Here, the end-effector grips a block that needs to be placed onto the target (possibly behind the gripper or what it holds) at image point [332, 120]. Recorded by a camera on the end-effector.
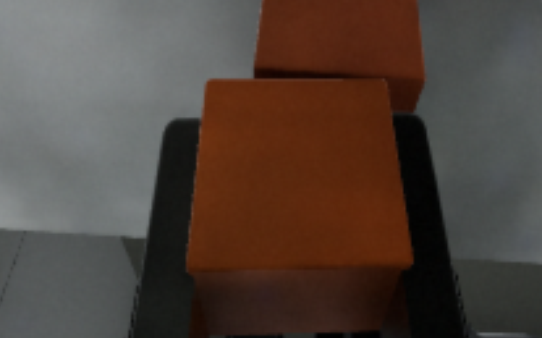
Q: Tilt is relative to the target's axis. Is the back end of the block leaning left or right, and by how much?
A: Right, 5°
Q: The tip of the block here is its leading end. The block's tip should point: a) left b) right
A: b
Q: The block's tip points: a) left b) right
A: a
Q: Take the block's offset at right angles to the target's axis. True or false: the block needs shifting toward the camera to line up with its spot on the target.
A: False
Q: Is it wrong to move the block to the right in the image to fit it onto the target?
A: No
